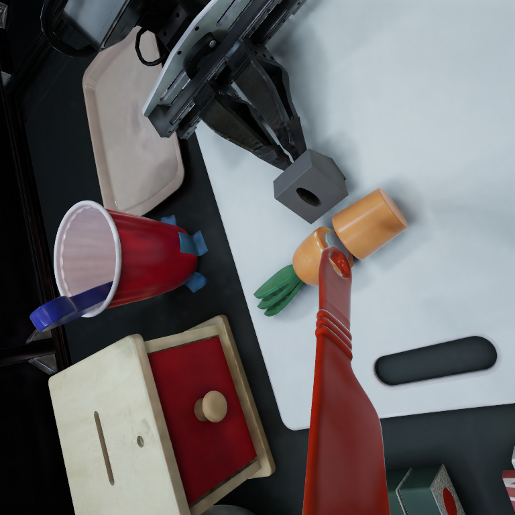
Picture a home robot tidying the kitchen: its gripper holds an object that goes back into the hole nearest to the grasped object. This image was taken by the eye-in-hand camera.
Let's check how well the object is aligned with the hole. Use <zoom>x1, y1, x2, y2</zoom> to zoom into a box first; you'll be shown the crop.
<zoom>160, 110, 460, 410</zoom>
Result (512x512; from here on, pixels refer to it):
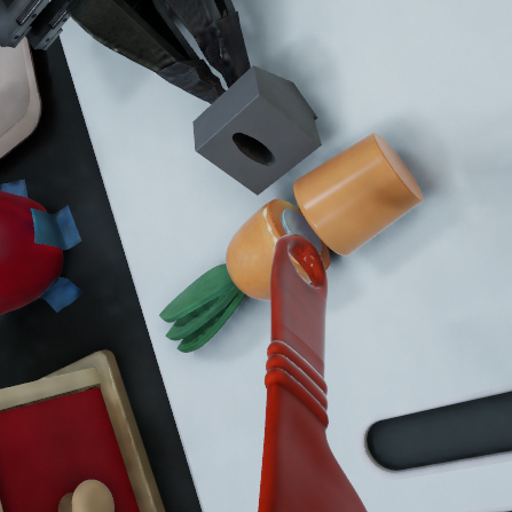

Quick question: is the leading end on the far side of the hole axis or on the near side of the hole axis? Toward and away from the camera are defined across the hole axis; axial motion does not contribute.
near side

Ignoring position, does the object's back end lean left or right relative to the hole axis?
left

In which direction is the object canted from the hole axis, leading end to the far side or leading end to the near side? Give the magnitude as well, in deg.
far side, 15 degrees
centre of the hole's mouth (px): (254, 149)
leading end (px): (300, 244)
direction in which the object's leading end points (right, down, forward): [0.15, -0.54, 0.83]
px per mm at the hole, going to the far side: 1.9
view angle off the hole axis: 38 degrees
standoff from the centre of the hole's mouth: 68 mm
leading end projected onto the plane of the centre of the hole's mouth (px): (273, 126)
